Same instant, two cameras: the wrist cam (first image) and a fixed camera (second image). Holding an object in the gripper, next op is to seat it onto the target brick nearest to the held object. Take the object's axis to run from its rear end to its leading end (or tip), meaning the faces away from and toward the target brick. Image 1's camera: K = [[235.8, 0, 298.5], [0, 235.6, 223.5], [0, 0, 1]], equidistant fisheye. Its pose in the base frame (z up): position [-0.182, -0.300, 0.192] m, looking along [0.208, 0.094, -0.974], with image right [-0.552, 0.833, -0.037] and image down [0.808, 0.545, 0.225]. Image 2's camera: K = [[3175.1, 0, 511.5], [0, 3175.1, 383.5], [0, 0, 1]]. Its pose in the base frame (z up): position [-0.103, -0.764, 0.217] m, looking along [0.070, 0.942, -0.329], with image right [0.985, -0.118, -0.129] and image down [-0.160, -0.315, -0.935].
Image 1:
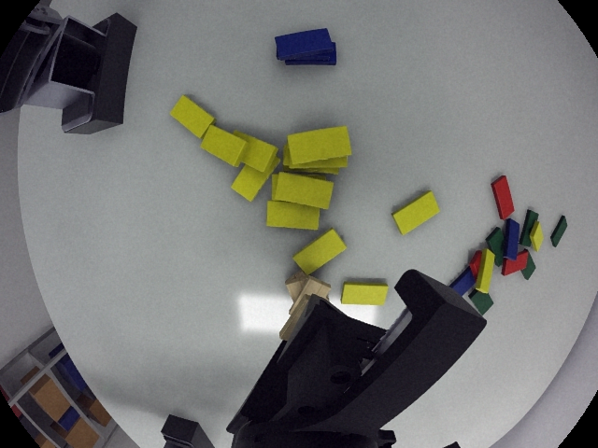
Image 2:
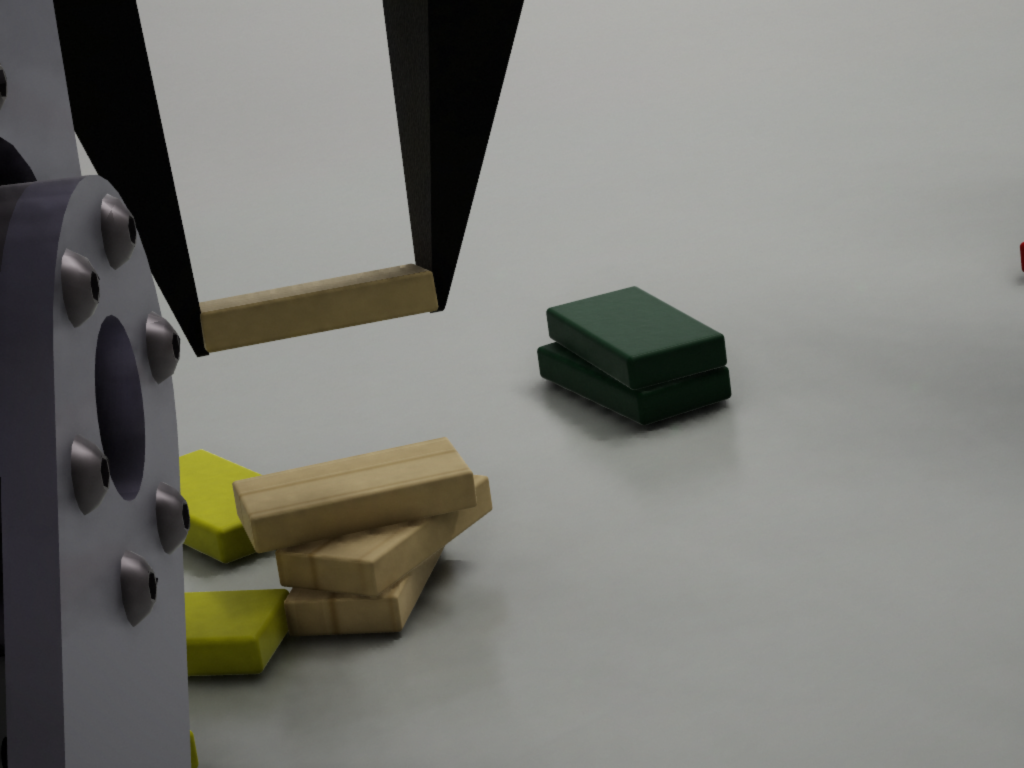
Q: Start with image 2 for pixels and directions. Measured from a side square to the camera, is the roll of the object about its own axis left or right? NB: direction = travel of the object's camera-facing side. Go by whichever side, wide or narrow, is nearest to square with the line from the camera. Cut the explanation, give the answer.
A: right
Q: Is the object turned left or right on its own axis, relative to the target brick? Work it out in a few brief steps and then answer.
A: Across its leading end, its midline runs from (202, 348) to (430, 305)
Matched to the target brick, that would run from (202, 348) to (429, 305)
So it's rolled about 2° left
Answer: left
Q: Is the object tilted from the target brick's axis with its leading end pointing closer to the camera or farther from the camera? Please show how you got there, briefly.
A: Leading end at (316, 326)
10 mm back along its center line: (306, 269)
If it were straight, that would be at (308, 271)
The difference has a component of 3.4 px farther from the camera
At about 1.69 px/mm, that's 3.4 / 1.69 = 2.0 mm
Its rear end leans asin(2.0 / 10) = 12° that way, so its leading end points closer to the camera
Answer: closer
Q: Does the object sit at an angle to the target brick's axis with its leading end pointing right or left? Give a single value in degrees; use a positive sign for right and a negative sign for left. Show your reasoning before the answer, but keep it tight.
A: Leading end at (316, 326)
10 mm back along its center line: (306, 269)
If it were straight, that would be at (308, 271)
The difference has a component of 1.1 px left
At about 5.88 px/mm, that's 1.1 / 5.88 = 0.2 mm
Its rear end leans asin(0.2 / 10) = 1° that way, so its leading end points right
Answer: 1
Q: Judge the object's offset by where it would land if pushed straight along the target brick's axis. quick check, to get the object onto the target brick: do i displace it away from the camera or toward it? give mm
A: away from the camera, 6.4 mm
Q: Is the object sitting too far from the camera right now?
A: No
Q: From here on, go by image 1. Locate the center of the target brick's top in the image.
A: (309, 302)
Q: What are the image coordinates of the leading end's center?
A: (303, 318)
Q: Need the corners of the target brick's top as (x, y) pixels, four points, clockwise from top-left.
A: (309, 278), (331, 288), (309, 323), (287, 314)
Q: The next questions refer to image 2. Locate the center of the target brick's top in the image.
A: (350, 475)
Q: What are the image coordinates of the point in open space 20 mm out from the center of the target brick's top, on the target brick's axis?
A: (334, 369)
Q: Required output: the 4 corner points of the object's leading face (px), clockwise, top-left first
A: (196, 342), (420, 301), (439, 310), (207, 353)
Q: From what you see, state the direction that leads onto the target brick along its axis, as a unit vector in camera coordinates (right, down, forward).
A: [0.13, 0.94, 0.33]
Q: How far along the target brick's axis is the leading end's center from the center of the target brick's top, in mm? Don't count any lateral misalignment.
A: 30.2 mm
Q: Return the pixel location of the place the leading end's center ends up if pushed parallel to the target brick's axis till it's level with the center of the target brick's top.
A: (342, 490)
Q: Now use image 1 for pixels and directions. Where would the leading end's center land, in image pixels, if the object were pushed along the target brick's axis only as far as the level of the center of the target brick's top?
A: (304, 296)
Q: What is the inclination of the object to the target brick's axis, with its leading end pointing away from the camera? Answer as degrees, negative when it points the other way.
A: -6
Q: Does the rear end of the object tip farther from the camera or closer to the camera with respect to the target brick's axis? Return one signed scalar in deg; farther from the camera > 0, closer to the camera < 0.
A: 6
